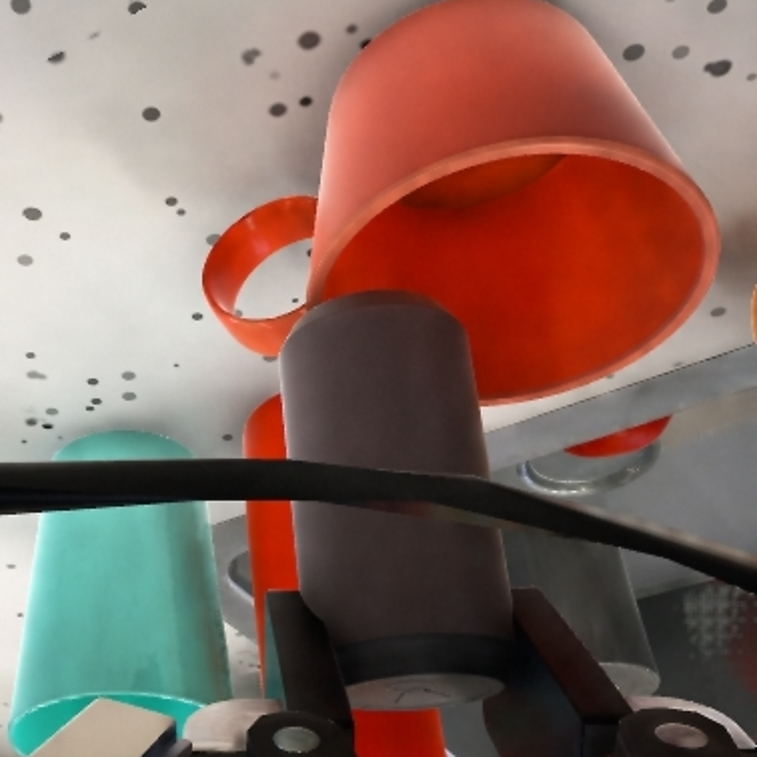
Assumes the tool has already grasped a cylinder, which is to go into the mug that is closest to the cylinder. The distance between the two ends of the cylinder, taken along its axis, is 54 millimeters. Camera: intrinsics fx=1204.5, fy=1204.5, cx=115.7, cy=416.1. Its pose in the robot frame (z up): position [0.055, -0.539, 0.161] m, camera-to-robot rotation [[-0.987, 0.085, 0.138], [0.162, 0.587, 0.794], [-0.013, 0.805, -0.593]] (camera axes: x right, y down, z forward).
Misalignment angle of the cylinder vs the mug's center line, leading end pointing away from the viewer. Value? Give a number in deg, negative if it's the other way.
-11
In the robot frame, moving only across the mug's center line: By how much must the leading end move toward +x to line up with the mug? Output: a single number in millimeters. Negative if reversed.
-20.1
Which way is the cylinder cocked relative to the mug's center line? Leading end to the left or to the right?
Right
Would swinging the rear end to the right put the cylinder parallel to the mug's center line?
Yes
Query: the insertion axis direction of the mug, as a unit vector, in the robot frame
[0.00, 0.00, -1.00]
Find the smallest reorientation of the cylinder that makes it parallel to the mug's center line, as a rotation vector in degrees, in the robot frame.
[11, 0, 0]
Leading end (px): (368,328)
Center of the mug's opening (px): (506,292)
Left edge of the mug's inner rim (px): (324,329)
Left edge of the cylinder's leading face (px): (287,343)
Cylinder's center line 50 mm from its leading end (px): (411,661)
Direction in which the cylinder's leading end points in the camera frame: [-0.02, -0.90, 0.43]
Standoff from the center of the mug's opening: 2.8 mm
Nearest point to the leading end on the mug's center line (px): (509,306)
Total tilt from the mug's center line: 11°
